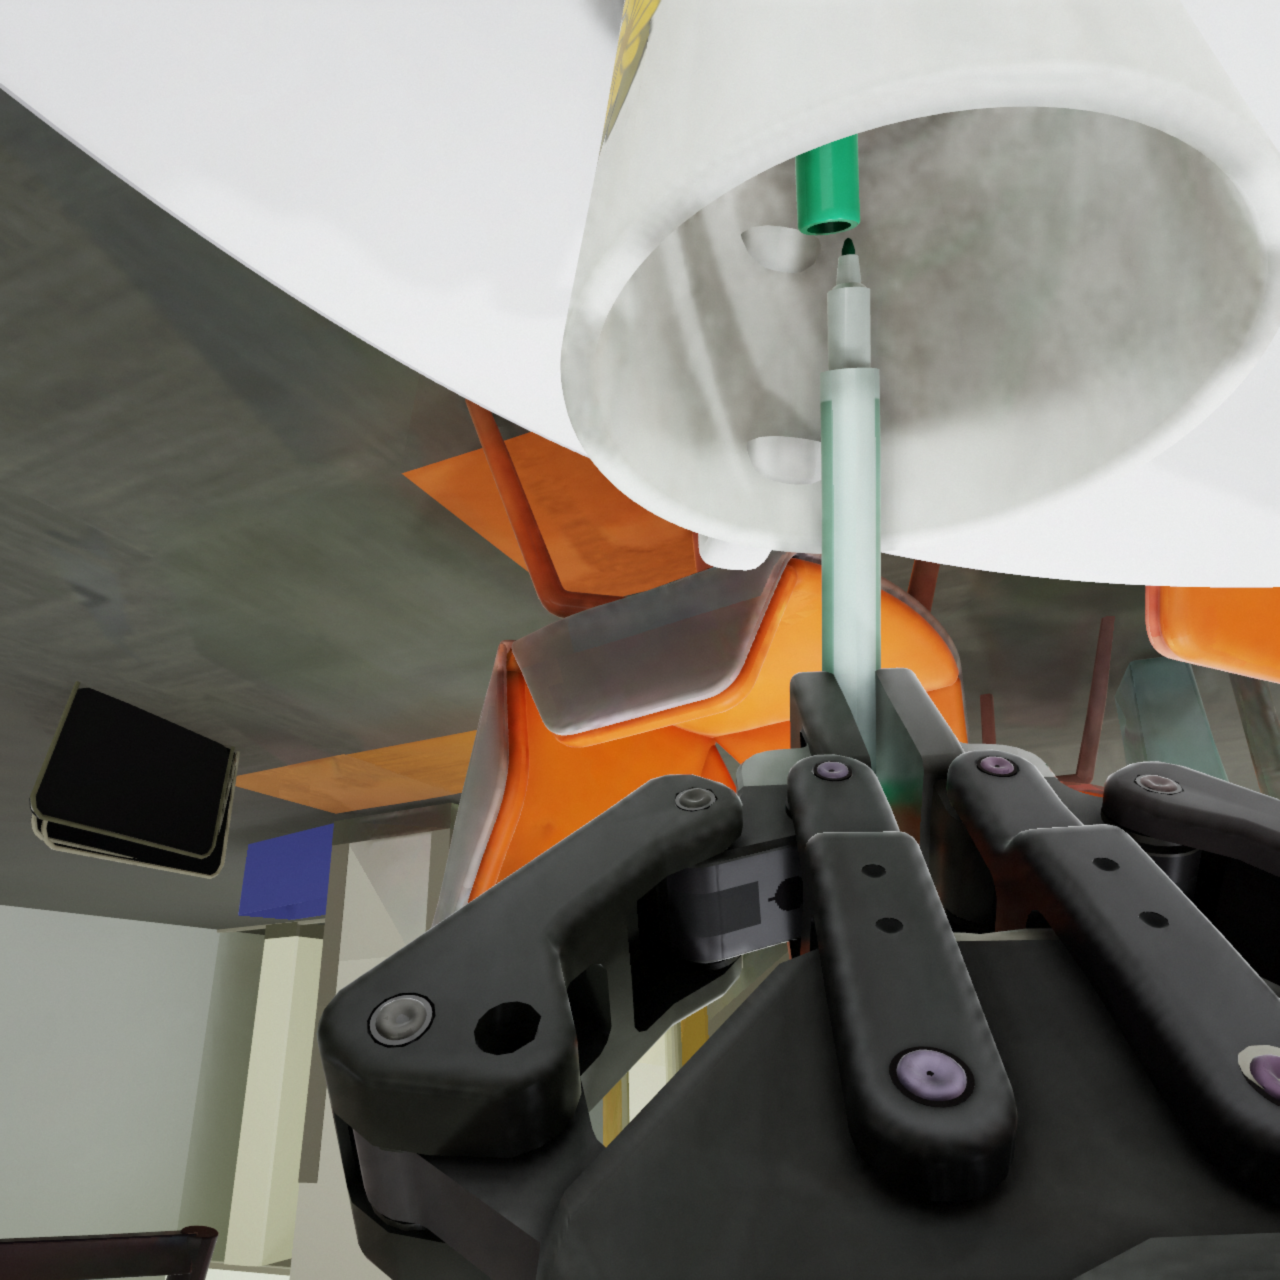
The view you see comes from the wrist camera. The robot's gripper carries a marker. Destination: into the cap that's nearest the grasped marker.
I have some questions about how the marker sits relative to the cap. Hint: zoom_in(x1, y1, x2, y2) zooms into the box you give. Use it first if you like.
zoom_in(710, 190, 980, 460)
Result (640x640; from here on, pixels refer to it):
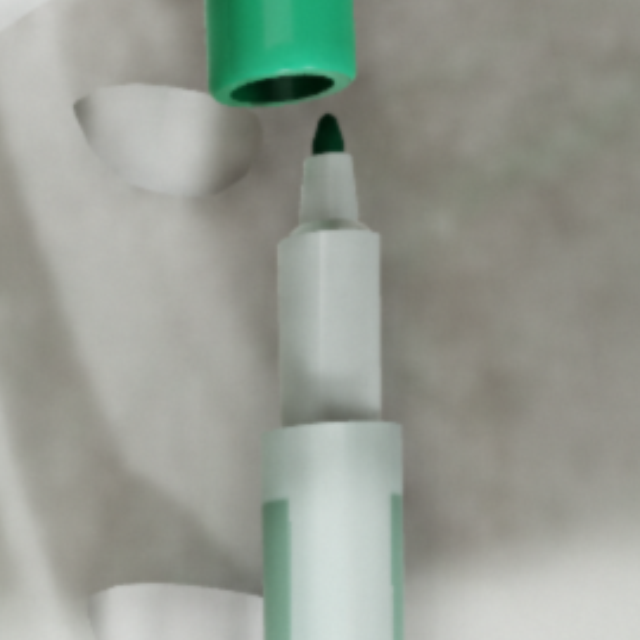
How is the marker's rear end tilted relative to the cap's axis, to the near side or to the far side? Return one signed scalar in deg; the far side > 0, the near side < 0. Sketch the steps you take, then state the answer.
If it were straight, the marker would be seen about 77° from end-on
It's seen about 76° from end-on
Its rear end leans 77 - 76 = 1° to the near side, so its leading end points to the far side
Answer: -1
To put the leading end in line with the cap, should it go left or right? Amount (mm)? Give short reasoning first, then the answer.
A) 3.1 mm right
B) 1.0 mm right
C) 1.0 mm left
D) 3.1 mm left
Leading end at (327, 113), cap at (281, 89)
Gap along the axis ≈ 2.1 mm
Pushed straight in, it lands at (326, 81)
Its miss has a component of 45.2 px right
Scale that way ≈ 14.73 px/mm
Offset = 45.2 / 14.73 = 3.1 mm
Answer: D
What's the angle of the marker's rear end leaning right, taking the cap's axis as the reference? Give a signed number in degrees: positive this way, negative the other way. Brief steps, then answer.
Leading end at (327, 113)
30 mm back along its center line: (330, 552)
If it were straight, that would be at (341, 552)
The difference has a component of 10.8 px left
At about 14.31 px/mm, that's 10.8 / 14.31 = 0.8 mm
Its rear end leans asin(0.8 / 30) = 2° that way, so its leading end points right
Answer: -2
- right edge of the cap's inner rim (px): (334, 82)
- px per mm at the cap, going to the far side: 3.6
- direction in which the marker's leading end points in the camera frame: [-0.04, -0.99, -0.15]
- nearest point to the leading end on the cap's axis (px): (283, 120)
